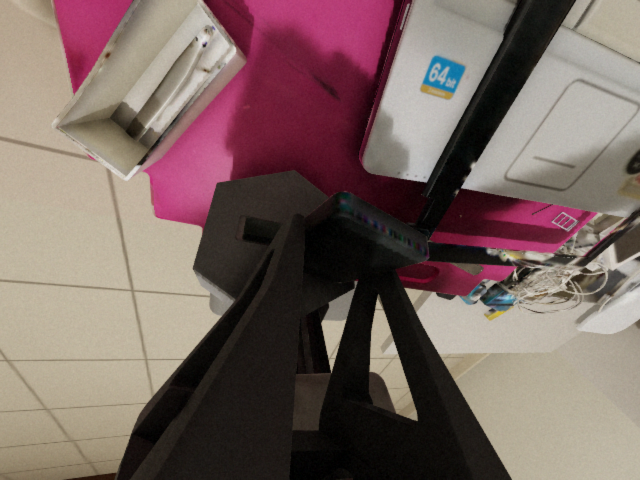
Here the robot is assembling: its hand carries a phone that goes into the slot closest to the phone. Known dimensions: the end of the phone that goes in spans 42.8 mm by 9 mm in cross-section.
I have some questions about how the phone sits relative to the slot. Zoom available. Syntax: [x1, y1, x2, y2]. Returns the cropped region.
[180, 80, 470, 370]
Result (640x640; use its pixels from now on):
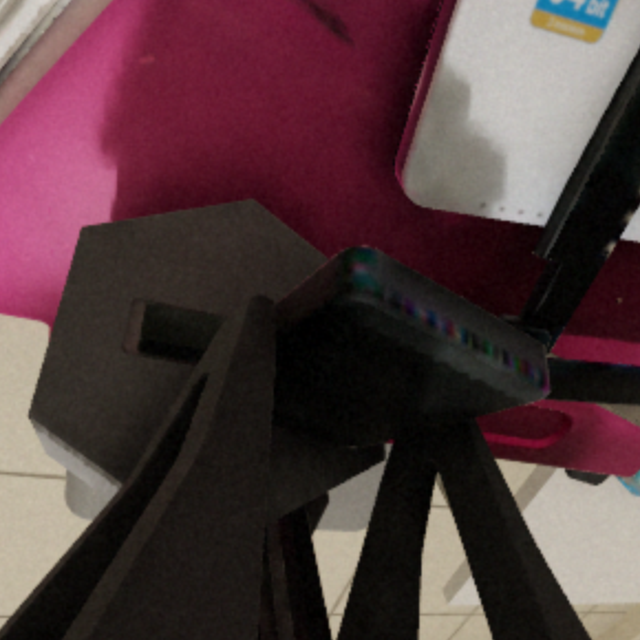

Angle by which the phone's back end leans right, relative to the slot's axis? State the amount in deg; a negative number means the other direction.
11

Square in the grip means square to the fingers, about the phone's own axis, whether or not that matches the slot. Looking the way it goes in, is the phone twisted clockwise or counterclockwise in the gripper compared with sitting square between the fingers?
It's twisted counterclockwise in the gripper.

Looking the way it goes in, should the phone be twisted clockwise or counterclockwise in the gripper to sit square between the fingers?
It should be twisted clockwise in the gripper.

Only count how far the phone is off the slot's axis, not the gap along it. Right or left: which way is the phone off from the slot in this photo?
It's off to the right.

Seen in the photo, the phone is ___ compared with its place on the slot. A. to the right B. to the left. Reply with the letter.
A

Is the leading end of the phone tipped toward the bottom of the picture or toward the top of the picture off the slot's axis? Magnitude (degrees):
1 degree up

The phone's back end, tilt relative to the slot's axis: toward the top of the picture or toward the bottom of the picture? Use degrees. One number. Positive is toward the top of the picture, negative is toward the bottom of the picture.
-1

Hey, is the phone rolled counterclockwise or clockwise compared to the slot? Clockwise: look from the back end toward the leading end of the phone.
Clockwise

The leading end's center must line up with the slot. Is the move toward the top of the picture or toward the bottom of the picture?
Up

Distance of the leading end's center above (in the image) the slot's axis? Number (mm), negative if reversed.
-17.1
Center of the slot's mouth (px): (238, 345)
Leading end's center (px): (283, 410)
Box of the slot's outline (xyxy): [136, 302, 324, 384]
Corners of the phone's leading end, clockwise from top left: (206, 364), (353, 416), (350, 451), (197, 402)
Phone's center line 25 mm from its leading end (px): (347, 380)
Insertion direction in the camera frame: [-0.37, 0.38, 0.85]
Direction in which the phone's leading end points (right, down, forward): [-0.54, 0.32, 0.78]
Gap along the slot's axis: 5.2 mm
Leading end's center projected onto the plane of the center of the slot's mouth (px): (276, 416)
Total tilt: 11 degrees
